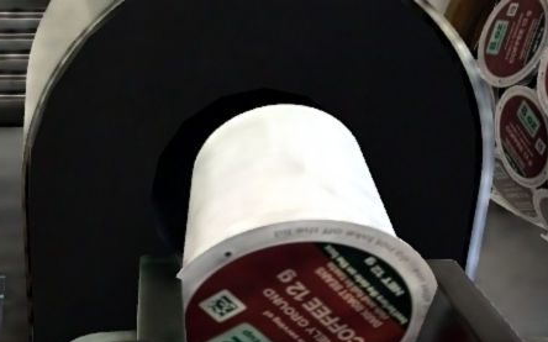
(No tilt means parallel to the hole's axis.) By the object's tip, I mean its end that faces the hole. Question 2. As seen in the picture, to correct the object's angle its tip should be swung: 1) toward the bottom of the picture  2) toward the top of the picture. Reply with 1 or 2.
1
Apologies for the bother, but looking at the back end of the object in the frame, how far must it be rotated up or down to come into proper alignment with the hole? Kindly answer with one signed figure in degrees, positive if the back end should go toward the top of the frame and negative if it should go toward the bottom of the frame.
+19°
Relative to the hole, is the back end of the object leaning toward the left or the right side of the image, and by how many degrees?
Toward the left side, 7 degrees
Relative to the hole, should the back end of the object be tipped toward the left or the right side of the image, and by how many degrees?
Toward the right side, 7 degrees
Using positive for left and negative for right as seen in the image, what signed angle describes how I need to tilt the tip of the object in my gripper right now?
7°
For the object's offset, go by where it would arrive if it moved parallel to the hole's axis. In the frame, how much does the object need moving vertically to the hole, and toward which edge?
19.2 mm, toward the bottom edge
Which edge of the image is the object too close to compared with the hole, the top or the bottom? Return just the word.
top
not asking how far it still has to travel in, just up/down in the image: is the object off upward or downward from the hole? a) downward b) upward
b
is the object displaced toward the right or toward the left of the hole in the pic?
toward the left
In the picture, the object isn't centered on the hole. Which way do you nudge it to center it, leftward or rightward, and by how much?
Rightward, 4.2 mm
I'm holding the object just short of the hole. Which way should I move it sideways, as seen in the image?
Right.
